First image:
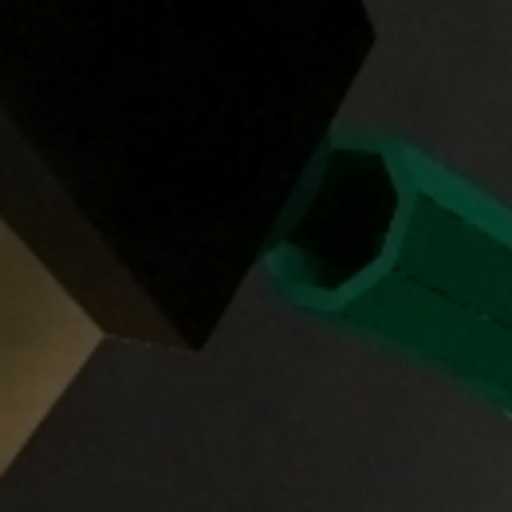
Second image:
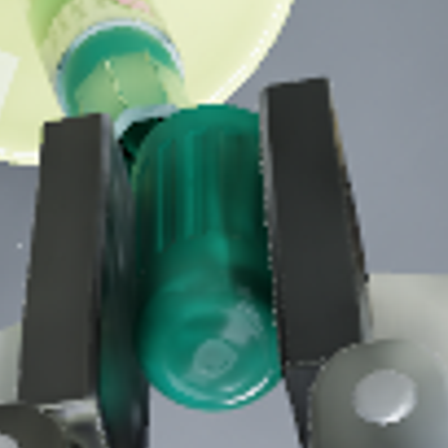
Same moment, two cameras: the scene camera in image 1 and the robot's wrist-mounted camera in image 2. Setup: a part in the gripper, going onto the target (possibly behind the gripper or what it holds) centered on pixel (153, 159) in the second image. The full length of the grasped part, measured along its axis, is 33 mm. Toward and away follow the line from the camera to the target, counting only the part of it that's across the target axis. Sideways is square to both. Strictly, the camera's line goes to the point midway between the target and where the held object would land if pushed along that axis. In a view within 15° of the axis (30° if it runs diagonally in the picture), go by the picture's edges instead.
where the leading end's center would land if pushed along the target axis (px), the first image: (278, 202)

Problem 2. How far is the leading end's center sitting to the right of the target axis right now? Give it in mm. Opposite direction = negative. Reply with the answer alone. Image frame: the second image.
+5.2

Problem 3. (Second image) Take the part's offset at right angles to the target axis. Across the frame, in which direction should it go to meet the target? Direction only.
left
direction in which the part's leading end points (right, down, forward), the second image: [-0.02, -0.27, 0.96]
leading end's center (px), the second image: (215, 174)
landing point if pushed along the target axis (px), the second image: (205, 155)

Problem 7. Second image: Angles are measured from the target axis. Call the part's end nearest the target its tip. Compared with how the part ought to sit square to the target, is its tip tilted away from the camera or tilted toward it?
Toward it

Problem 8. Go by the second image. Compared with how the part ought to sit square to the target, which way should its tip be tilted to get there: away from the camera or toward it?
Away from the camera

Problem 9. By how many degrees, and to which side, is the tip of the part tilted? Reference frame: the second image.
13° to the right

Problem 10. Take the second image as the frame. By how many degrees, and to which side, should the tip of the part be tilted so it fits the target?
13° to the left
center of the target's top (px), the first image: (336, 218)
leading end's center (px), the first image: (210, 167)
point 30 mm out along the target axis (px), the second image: (198, 260)

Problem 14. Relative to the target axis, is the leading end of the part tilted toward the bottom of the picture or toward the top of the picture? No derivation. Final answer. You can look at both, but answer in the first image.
down

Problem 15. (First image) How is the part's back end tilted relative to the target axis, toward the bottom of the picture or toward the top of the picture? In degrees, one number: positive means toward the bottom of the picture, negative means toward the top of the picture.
-10
